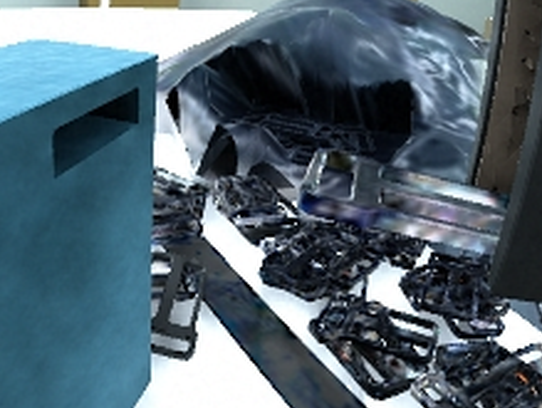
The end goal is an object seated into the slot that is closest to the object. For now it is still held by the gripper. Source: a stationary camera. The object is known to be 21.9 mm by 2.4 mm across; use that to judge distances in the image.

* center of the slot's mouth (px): (101, 126)
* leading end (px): (307, 173)
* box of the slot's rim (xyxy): [52, 85, 139, 179]
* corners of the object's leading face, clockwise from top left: (317, 144), (314, 159), (293, 210), (297, 191)
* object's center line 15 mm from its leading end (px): (413, 199)
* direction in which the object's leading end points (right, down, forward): [-0.95, -0.23, 0.22]
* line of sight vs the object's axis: 87 degrees
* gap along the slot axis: 32.1 mm
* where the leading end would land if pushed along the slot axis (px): (98, 132)
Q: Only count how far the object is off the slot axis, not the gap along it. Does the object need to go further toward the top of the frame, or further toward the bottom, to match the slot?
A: Further toward the top
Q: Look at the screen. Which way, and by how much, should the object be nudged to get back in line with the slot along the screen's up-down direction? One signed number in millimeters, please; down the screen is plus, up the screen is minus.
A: -1.0 mm
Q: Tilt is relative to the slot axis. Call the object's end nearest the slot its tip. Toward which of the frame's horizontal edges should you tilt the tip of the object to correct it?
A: Toward the bottom edge
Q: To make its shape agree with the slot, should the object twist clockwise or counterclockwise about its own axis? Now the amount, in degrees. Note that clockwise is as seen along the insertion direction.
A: 4 degrees counterclockwise
